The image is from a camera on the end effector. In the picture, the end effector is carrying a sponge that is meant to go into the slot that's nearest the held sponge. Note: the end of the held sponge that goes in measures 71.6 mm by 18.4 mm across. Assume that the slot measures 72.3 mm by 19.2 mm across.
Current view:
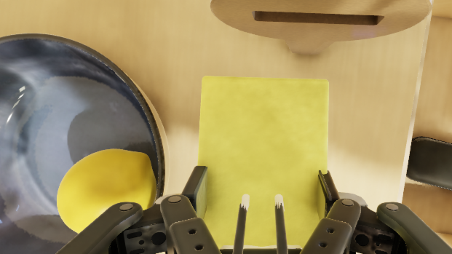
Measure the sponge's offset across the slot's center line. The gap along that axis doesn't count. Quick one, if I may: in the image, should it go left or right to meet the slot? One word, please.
right
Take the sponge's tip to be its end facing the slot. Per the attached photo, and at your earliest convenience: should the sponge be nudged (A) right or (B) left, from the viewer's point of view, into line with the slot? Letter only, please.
A
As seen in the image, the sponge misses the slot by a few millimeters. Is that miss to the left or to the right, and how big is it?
To the left, 27.5 mm
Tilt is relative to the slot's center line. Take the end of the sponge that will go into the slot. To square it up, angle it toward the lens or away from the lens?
Toward the lens
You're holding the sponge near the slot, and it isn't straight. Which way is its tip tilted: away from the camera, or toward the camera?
away
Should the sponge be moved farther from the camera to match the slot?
No
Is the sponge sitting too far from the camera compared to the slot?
Yes
